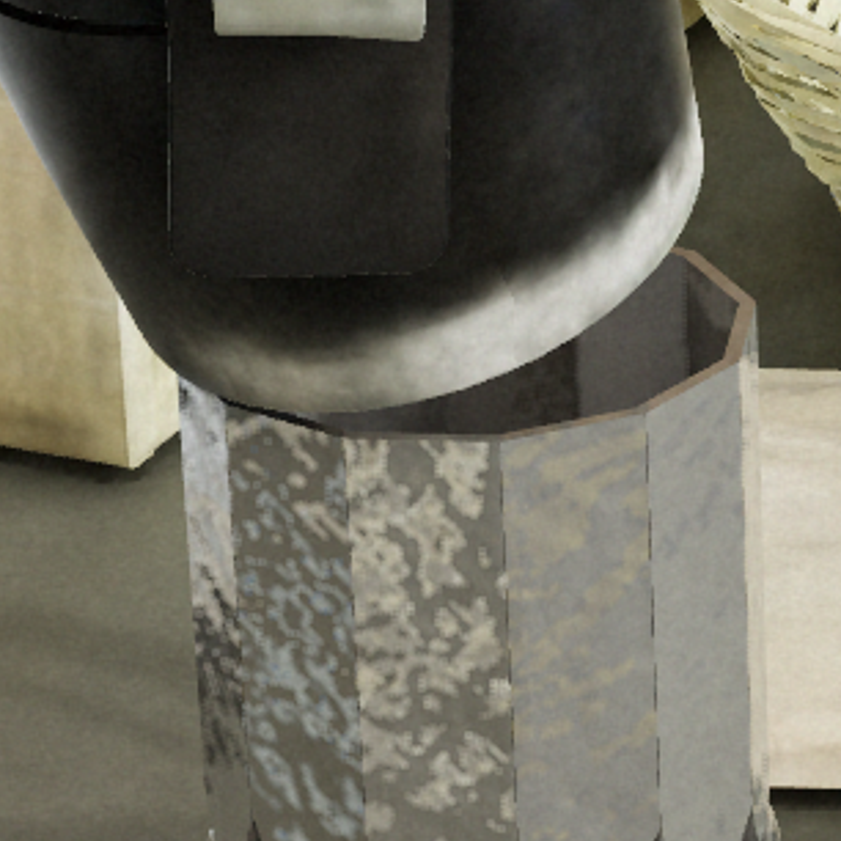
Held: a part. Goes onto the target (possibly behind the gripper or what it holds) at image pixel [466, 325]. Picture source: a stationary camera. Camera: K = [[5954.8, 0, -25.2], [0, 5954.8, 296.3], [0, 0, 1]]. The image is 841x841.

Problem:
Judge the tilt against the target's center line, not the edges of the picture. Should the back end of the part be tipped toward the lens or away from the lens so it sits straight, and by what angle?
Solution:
Away from the lens, 13°
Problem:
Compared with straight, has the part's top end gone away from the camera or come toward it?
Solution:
Toward
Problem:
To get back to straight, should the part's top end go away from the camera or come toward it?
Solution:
Away
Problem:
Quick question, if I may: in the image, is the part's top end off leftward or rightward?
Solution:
It is off 14° leftward.
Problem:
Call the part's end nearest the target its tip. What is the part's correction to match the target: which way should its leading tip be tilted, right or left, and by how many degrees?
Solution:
Left, 14 degrees
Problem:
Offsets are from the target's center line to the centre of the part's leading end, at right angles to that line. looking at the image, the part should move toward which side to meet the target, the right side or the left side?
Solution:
the right side
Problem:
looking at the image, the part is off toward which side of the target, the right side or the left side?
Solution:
the left side
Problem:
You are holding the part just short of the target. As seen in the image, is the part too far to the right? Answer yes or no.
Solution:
No
